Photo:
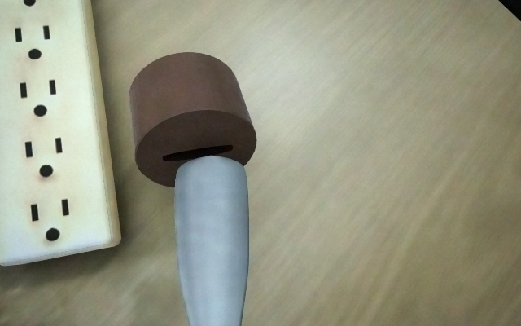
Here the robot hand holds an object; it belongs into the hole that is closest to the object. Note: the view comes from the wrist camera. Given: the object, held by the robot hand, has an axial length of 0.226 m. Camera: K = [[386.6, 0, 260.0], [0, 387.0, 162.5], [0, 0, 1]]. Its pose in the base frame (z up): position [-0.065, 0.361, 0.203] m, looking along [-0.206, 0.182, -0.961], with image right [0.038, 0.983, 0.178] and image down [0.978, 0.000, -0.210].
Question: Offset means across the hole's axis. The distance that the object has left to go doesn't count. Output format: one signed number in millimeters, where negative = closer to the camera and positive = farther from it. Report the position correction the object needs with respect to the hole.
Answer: 9.9

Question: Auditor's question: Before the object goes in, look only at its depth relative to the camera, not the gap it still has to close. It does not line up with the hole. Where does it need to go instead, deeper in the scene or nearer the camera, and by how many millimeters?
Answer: Deeper in the scene, 9.9 mm

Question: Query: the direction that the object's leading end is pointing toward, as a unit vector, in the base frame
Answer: [-0.90, 0.03, -0.44]

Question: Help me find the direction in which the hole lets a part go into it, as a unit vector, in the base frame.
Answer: [-0.89, -0.16, -0.43]

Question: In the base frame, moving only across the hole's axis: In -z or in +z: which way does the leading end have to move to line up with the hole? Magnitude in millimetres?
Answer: -z, 9.2 mm

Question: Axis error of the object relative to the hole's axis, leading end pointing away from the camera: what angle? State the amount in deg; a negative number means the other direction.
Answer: +2

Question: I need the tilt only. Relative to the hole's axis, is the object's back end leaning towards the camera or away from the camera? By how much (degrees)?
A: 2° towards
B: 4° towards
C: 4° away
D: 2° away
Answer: A

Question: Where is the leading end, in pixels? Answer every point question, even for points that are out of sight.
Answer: (211, 156)

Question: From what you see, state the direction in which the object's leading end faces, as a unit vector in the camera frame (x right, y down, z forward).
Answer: [-0.09, -0.79, 0.61]

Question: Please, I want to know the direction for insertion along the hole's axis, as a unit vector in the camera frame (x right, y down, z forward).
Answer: [-0.26, -0.78, 0.57]

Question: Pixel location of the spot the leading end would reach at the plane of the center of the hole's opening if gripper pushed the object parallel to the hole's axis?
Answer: (205, 133)
